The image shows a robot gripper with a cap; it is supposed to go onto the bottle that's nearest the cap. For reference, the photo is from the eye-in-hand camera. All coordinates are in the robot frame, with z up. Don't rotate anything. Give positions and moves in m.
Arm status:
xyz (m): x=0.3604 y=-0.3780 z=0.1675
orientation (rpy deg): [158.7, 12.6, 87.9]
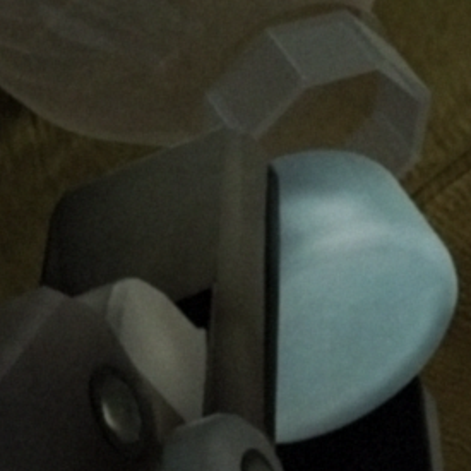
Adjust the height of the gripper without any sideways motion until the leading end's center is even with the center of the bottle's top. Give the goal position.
x=0.3604 y=-0.3780 z=0.1584
